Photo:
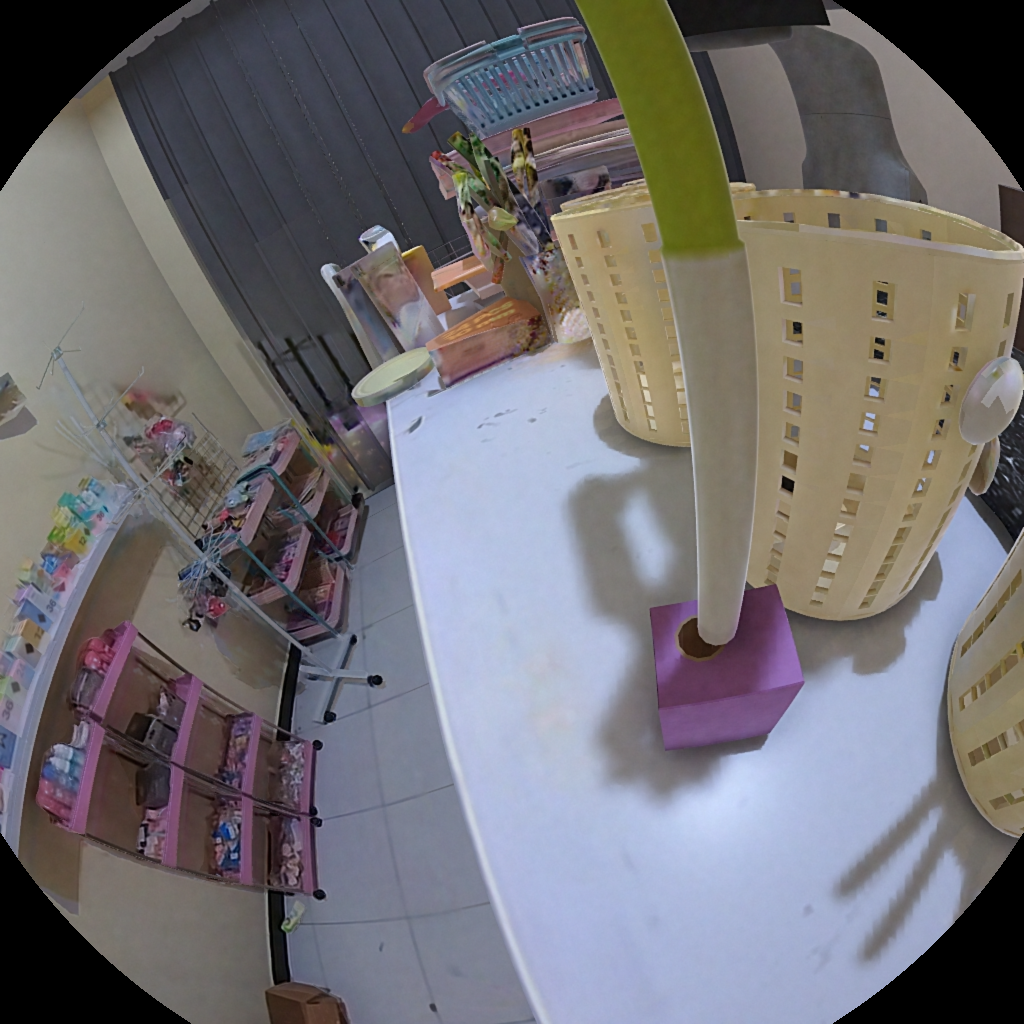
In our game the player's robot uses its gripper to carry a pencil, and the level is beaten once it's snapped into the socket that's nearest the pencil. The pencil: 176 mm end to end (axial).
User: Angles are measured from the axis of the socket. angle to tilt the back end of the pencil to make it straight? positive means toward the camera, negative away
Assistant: +2°
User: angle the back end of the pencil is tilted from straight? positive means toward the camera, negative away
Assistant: -2°
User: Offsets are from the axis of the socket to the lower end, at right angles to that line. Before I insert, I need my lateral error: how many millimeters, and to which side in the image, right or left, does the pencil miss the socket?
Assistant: 3.0 mm, right
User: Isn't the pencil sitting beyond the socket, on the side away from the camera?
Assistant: No
